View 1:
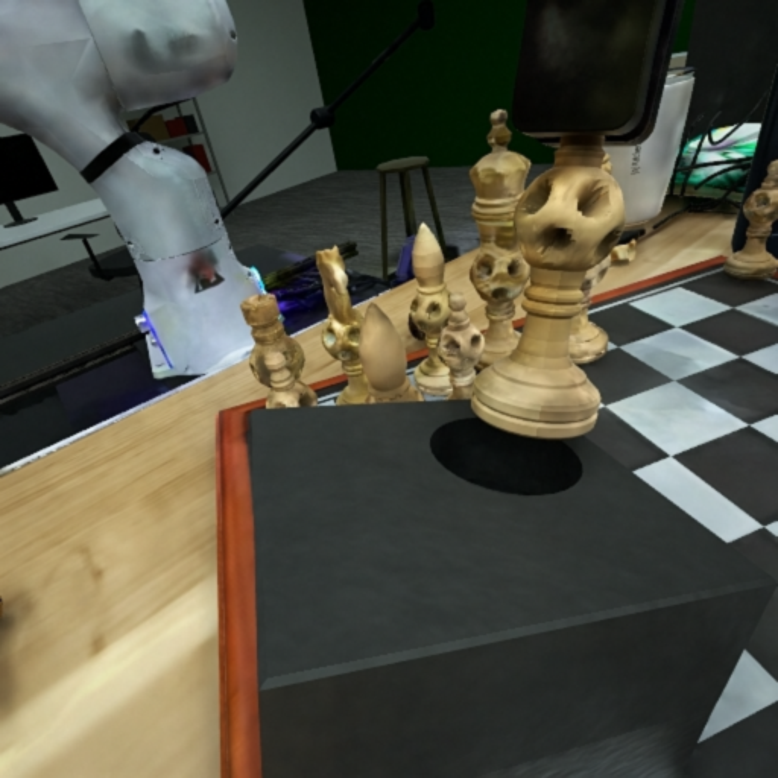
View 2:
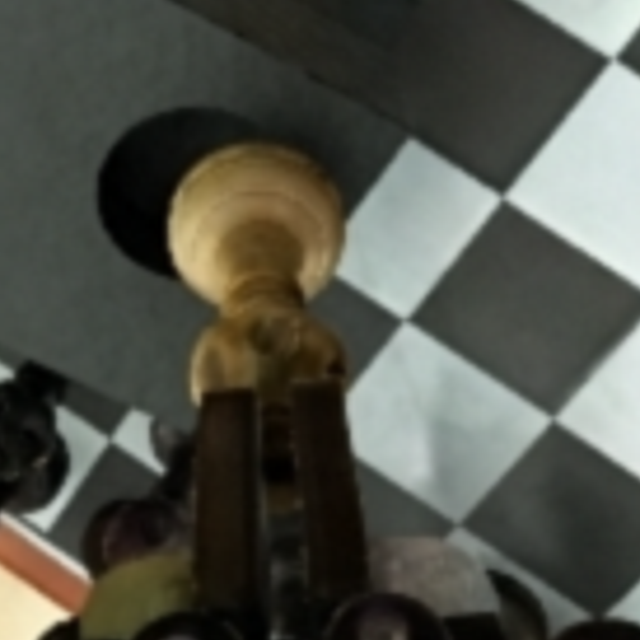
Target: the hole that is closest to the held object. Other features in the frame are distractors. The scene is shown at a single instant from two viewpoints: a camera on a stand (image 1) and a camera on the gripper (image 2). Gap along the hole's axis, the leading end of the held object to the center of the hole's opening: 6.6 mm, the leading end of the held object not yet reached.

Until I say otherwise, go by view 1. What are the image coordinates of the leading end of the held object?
x=530, y=413
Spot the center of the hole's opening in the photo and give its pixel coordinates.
x=504, y=450
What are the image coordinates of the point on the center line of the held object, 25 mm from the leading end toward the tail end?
x=548, y=308
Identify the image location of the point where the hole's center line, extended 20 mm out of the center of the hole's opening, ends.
x=519, y=368
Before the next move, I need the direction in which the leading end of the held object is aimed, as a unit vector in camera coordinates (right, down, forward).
[-0.04, 0.93, 0.36]
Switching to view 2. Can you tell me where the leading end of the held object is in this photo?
x=256, y=217
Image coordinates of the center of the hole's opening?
x=196, y=196
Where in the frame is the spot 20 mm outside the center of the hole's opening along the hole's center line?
x=196, y=261
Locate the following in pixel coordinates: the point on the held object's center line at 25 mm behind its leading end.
x=261, y=299
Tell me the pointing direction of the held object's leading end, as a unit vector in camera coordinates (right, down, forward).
[-0.01, -0.36, 0.93]
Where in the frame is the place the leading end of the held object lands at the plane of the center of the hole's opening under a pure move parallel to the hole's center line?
x=254, y=197
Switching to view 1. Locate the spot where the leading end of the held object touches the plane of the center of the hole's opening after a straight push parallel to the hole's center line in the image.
x=525, y=438
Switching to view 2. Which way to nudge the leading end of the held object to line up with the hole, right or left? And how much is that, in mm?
10 mm left
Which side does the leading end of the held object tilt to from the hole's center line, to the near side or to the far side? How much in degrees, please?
2.2° to the far side
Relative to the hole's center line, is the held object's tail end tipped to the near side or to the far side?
near side
